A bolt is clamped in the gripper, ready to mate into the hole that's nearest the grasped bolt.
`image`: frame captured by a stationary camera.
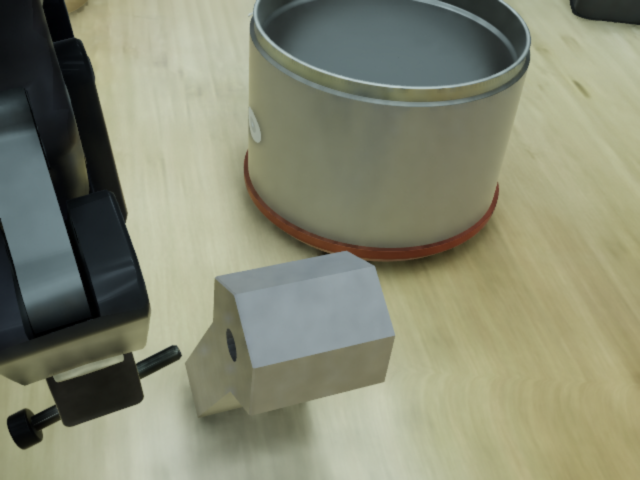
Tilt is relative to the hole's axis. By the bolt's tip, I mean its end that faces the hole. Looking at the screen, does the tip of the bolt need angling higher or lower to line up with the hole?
Lower
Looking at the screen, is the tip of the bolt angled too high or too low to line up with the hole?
Too high
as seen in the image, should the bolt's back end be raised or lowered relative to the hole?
it should be raised.
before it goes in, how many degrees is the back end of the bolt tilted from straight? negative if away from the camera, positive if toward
-16.1°
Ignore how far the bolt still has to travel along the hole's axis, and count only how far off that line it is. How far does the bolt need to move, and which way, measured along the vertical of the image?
1.6 mm toward the bottom
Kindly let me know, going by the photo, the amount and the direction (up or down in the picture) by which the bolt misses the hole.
Up, 1.6 mm
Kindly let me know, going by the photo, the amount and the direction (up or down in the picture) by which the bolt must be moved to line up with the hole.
Down, 1.6 mm
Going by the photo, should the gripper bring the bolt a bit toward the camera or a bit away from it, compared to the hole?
A bit away from the camera, 2.7 mm.
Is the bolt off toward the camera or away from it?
toward
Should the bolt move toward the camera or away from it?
away
